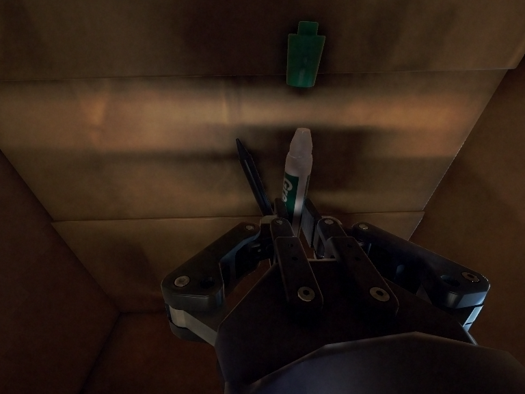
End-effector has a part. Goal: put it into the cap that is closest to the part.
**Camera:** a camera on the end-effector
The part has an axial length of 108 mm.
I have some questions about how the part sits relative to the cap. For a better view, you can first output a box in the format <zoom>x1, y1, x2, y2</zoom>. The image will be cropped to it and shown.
<zoom>230, 60, 380, 210</zoom>
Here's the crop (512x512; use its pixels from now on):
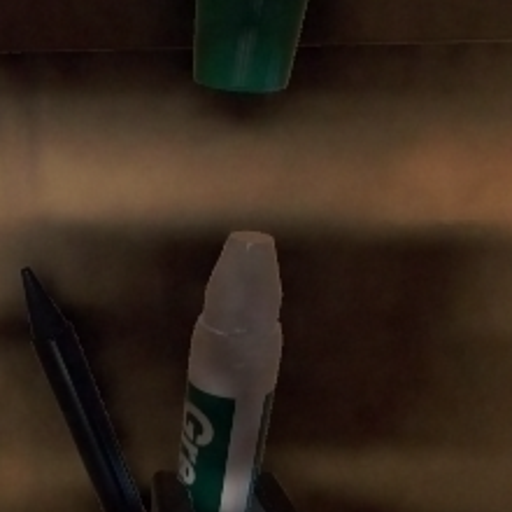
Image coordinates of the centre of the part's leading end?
(251, 236)
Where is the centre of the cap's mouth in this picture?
(239, 82)
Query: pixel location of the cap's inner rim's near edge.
(237, 90)
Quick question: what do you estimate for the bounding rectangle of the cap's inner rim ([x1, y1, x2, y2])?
[197, 73, 282, 91]
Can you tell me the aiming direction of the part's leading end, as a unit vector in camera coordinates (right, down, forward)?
[0.04, -0.84, -0.53]
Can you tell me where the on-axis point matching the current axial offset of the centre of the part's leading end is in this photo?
(220, 220)
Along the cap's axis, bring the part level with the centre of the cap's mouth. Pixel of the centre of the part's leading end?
(275, 93)
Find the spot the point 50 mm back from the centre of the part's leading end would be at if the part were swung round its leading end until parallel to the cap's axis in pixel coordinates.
(215, 453)
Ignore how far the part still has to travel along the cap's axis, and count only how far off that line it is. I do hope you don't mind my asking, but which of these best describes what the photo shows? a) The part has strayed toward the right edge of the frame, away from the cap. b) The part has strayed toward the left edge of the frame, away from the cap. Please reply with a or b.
a
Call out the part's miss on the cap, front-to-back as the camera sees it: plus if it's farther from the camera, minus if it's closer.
-7 mm
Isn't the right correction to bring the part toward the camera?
No
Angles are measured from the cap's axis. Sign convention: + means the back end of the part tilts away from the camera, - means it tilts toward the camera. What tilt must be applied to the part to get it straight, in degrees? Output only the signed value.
+6
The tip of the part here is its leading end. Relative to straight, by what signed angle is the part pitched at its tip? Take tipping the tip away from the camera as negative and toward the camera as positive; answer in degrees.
-6°
